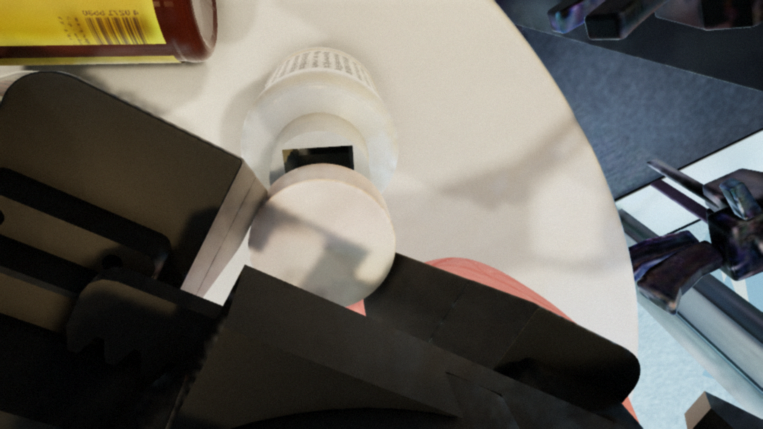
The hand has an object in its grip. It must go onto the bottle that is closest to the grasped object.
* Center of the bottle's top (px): (320, 179)
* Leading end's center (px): (324, 227)
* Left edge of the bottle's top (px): (268, 178)
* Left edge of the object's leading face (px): (256, 226)
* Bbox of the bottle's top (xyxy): [269, 130, 370, 224]
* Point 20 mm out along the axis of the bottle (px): (320, 208)
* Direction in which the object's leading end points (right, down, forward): [-0.10, -0.38, 0.92]
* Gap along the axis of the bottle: 11.6 mm
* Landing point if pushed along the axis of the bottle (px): (324, 210)

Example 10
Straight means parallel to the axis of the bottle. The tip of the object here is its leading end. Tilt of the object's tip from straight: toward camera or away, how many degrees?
Away, 4°

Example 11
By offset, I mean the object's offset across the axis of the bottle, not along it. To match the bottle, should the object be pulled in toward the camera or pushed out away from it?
Pulled in

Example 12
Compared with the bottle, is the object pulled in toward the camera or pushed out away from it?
Pushed out
